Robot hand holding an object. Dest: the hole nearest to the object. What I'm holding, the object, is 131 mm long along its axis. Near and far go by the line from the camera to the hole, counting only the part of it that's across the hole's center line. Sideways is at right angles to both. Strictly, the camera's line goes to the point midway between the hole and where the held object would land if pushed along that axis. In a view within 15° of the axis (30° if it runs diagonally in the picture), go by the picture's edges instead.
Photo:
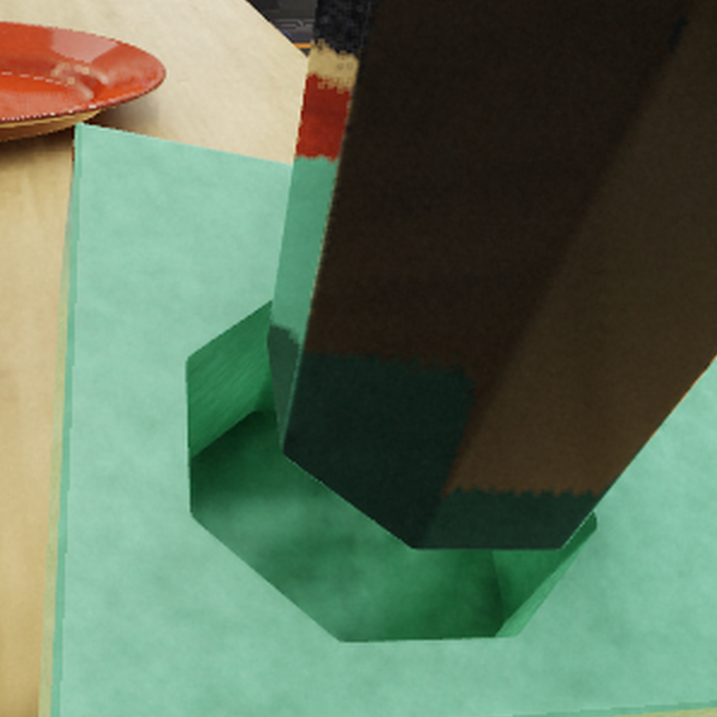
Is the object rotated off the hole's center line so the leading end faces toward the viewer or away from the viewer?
toward
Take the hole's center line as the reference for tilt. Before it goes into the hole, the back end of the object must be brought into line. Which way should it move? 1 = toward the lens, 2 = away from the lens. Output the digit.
1
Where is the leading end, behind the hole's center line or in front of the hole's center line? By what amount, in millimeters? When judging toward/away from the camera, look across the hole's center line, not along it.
behind, 6 mm
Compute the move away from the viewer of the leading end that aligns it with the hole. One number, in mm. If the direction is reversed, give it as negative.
-6
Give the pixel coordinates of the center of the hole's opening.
(403, 447)
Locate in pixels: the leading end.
(450, 409)
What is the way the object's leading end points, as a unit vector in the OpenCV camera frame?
[-0.38, 0.64, 0.67]
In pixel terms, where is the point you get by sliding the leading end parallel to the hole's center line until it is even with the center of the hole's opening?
(436, 431)
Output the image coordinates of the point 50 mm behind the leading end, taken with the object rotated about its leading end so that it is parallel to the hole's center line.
(610, 156)
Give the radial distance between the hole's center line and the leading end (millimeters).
6 mm
